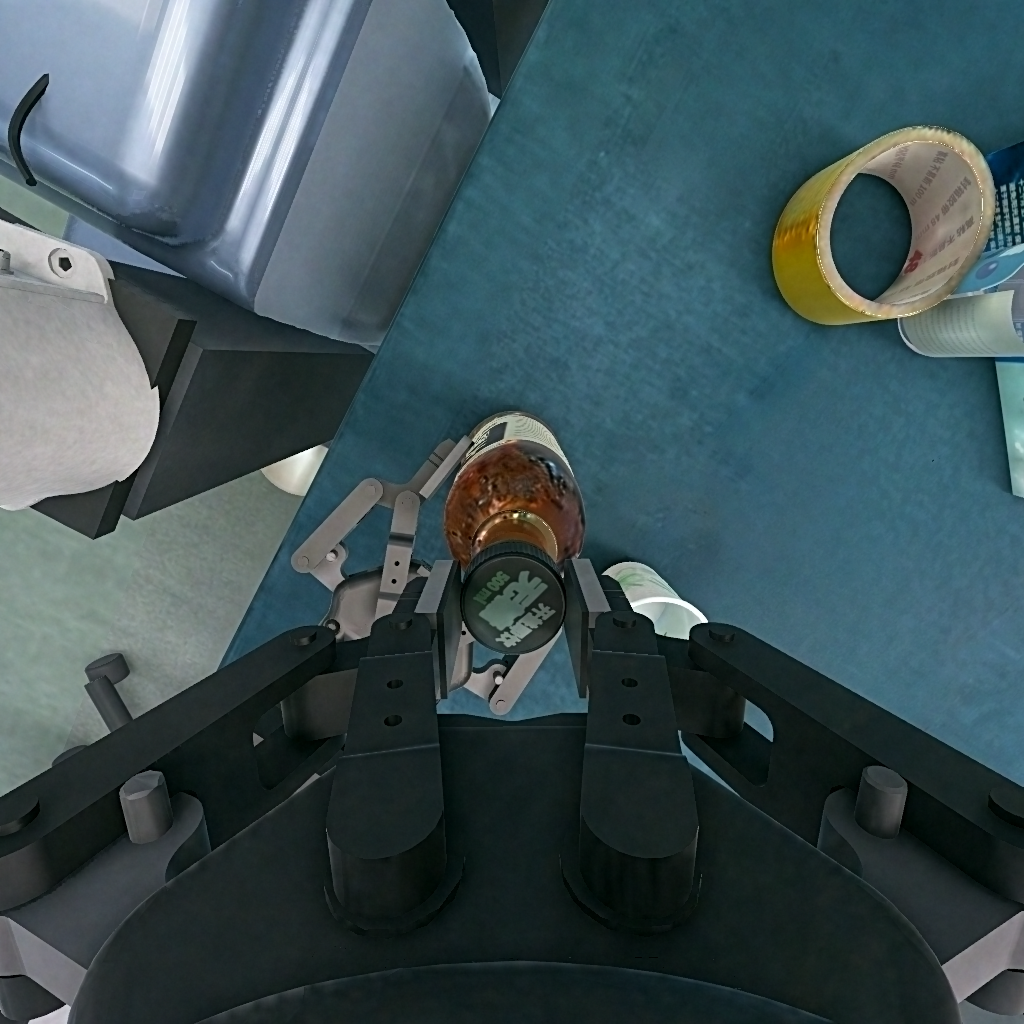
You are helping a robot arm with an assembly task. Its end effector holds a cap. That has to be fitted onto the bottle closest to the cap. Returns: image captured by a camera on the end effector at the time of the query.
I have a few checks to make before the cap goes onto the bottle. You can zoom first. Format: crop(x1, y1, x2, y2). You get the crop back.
crop(430, 490, 600, 660)
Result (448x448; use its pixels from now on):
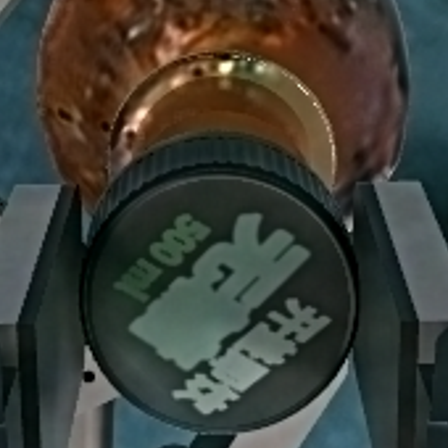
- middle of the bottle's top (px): (221, 200)
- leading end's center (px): (217, 258)
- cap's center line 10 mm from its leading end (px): (216, 284)
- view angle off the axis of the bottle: 21°
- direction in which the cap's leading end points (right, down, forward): [0.00, -0.16, 0.99]
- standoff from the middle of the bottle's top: 24.8 mm
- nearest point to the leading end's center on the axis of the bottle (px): (215, 277)
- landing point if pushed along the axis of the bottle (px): (222, 182)
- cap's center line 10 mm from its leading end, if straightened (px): (214, 294)

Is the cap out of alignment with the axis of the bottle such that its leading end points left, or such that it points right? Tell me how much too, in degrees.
1° left

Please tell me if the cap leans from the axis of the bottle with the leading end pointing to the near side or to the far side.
far side

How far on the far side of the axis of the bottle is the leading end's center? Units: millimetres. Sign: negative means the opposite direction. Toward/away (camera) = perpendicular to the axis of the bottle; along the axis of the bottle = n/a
-2.5

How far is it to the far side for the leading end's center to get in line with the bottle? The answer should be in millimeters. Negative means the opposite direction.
2.5
